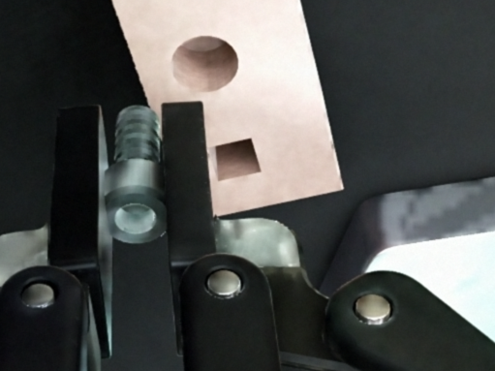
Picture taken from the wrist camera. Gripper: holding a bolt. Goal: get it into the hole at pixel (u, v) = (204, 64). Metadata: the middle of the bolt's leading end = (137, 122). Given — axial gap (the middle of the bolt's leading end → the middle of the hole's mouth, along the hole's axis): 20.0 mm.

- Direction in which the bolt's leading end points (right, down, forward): [0.02, -0.61, 0.80]
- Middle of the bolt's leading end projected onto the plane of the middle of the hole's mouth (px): (138, 60)
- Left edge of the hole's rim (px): (170, 65)
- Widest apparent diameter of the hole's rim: 68 px
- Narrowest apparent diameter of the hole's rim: 56 px
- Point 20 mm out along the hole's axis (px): (209, 126)
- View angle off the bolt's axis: 38°
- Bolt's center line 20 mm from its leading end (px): (136, 198)
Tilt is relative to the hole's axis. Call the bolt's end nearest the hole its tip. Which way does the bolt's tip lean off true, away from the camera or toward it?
Toward
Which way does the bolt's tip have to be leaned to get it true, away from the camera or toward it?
Away
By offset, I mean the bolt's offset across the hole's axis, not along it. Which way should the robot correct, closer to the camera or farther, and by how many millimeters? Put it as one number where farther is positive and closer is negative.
+1.3 mm
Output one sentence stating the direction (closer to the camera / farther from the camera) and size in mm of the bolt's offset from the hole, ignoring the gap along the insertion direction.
The bolt is 1.3 mm closer to the camera.
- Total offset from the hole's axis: 12.8 mm
